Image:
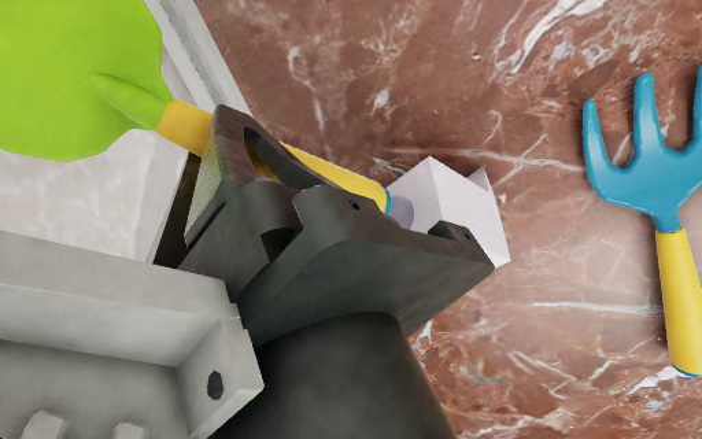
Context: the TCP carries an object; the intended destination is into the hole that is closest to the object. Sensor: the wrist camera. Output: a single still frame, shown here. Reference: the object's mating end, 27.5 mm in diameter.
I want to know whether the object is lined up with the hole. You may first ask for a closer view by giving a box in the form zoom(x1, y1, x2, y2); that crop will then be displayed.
zoom(200, 80, 460, 340)
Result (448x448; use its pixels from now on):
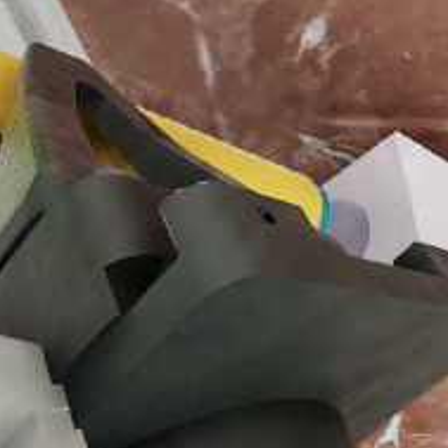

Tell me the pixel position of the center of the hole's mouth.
[332, 244]

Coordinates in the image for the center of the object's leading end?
[299, 227]

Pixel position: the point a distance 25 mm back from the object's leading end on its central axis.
[231, 196]

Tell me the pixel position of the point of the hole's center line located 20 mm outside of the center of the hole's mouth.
[281, 221]

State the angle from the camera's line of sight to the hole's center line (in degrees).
50

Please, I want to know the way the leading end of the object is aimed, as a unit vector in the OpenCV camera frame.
[0.75, 0.32, 0.57]

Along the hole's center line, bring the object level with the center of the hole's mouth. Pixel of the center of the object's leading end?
[326, 239]

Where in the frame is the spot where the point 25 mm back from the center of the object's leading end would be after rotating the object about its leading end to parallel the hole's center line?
[230, 196]

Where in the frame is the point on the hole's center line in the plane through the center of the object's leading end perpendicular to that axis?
[305, 232]

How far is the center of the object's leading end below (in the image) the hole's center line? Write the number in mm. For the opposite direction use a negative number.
0

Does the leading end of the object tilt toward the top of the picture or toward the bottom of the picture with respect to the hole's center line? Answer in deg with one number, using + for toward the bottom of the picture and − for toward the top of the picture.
0

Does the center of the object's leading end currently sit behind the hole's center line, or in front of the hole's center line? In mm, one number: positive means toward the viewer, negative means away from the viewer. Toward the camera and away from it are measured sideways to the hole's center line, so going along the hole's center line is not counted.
-4

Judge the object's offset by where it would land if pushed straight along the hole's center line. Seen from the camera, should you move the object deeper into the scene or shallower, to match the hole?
Shallower

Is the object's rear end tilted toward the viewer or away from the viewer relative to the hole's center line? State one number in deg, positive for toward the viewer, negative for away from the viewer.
1

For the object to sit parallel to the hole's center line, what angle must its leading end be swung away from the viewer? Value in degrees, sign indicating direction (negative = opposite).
-1

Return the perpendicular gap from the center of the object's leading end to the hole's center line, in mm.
4
